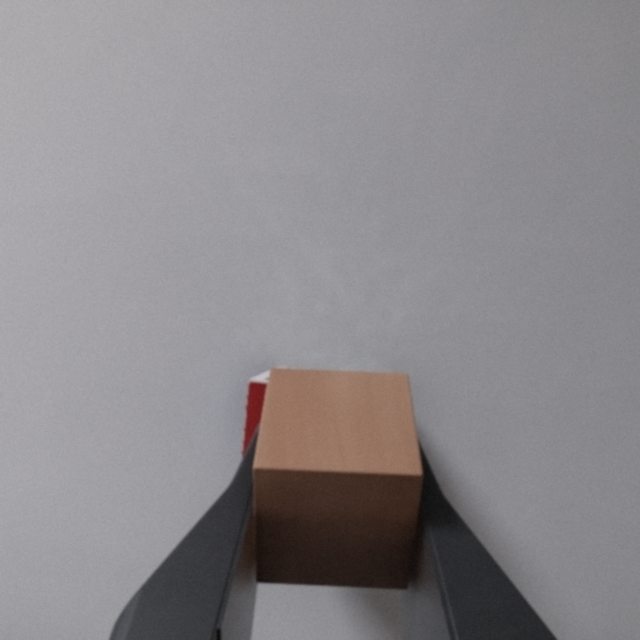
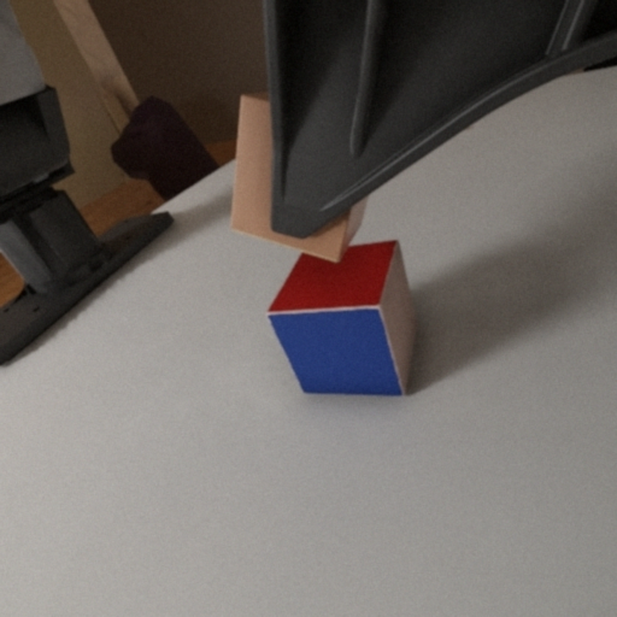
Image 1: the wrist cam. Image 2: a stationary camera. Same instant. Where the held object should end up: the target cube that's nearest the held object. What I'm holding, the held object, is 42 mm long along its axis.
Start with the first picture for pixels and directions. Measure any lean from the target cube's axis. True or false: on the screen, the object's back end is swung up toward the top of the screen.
False
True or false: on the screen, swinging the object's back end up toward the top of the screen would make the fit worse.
False
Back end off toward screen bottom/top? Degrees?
Toward screen bottom, 27°
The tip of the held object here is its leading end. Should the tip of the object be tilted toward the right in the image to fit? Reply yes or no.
yes
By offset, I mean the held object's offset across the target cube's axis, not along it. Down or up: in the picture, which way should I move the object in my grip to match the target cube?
down
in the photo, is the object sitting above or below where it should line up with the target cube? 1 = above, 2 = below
1
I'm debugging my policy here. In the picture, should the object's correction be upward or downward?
Downward
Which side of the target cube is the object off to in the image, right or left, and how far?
Right, 13.1 mm
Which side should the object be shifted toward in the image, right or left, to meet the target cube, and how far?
Left, 13.1 mm
